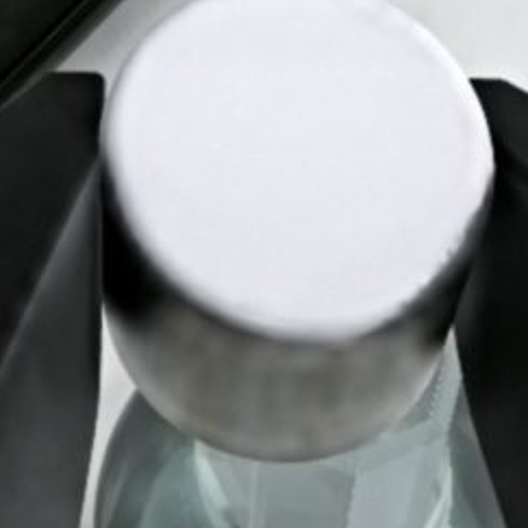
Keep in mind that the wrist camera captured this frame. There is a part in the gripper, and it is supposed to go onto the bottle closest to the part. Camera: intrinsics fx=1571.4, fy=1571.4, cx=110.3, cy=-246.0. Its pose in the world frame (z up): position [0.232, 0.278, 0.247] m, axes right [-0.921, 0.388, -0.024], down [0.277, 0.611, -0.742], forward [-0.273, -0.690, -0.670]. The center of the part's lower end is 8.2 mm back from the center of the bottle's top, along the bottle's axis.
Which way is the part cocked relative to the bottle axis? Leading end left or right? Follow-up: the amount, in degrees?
left, 2°
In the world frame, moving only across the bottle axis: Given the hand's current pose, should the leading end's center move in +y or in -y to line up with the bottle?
+y
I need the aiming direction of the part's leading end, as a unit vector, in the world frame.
[-0.05, -0.12, -0.99]
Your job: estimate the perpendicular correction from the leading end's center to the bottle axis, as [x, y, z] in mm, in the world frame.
[-4.6, 2.1, 0.0]
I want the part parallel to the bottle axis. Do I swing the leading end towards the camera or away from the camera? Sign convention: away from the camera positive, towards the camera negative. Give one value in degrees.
-7
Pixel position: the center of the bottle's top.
[340, 345]
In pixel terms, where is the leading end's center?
[274, 284]
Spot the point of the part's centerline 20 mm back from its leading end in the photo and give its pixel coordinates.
[294, 146]
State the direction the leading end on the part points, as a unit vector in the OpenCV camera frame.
[0.02, 0.65, 0.76]
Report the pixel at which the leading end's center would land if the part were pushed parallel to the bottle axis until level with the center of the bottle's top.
[268, 344]
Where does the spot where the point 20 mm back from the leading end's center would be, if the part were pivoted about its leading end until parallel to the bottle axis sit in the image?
[289, 107]
